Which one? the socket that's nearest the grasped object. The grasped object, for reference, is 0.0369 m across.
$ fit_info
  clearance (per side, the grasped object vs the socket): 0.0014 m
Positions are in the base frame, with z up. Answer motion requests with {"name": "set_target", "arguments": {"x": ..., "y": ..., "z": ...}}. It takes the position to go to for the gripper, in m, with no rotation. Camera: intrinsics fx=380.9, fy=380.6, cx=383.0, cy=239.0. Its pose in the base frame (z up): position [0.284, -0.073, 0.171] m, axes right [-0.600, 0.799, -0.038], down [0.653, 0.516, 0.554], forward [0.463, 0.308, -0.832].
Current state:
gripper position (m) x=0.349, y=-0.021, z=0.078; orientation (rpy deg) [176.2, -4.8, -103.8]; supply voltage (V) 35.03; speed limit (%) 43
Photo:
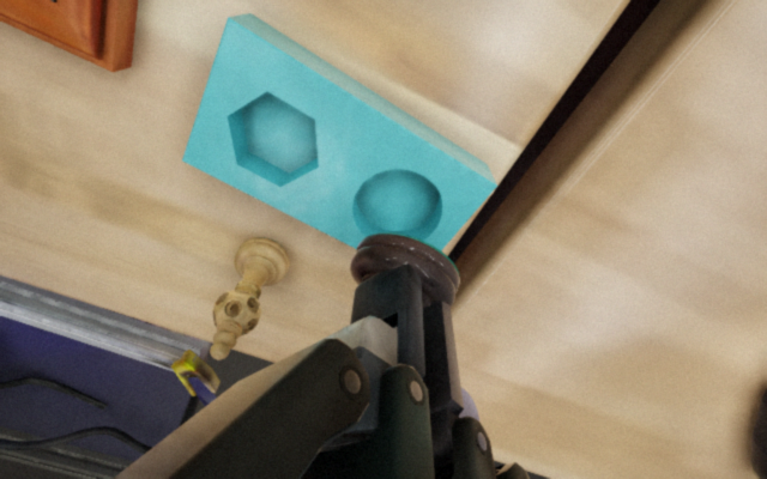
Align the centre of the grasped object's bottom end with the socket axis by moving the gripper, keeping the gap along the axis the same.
{"name": "set_target", "arguments": {"x": 0.354, "y": -0.022, "z": 0.078}}
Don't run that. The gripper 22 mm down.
{"name": "set_target", "arguments": {"x": 0.349, "y": -0.021, "z": 0.056}}
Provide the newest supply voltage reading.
35.03 V
